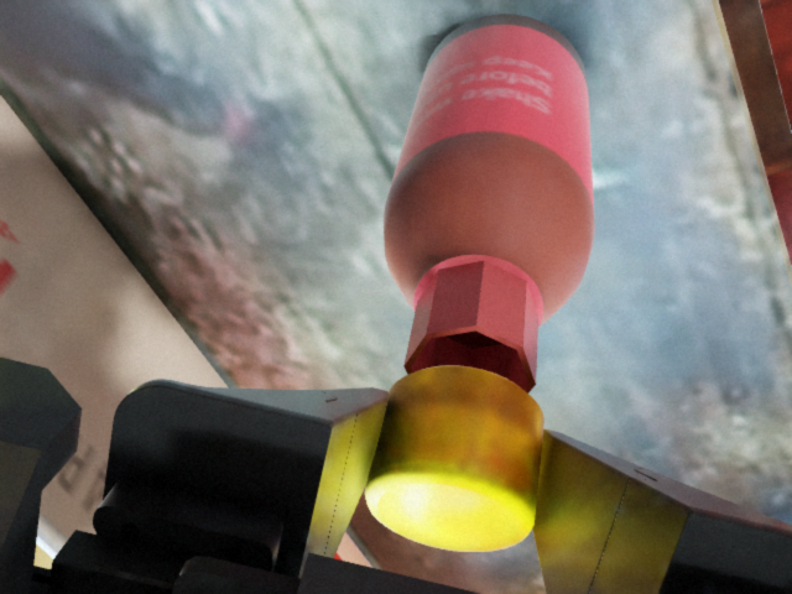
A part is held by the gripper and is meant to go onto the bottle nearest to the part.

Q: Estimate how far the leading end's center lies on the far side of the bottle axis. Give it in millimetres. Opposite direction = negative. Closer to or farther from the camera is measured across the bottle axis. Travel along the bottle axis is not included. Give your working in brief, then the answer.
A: Leading end at (465, 406), bottle at (469, 375)
Gap along the axis ≈ 5.3 mm
Pushed straight on, it lands at (467, 389)
Its miss has a component of 13.9 px further from the camera
Scale that way ≈ 3.29 px/mm
Offset = 13.9 / 3.29 = 4.2 mm
So: 4.2
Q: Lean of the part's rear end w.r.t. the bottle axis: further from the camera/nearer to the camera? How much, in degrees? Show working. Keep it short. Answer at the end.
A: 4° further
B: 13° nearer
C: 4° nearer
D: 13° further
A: If it were straight, the part would be seen about 45° from end-on
It's seen about 58° from end-on
Its rear end leans 58 - 45 = 13° further from the camera, so its leading end points nearer to the camera
So: D
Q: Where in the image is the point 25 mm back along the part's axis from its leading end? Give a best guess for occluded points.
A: (448, 511)
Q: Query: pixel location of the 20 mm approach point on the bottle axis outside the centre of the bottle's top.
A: (461, 443)
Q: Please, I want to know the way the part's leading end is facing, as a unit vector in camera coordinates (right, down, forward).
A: [0.19, -0.76, 0.62]
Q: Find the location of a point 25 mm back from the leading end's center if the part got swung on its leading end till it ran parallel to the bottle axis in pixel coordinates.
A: (454, 497)
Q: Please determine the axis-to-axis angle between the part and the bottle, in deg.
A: 12°
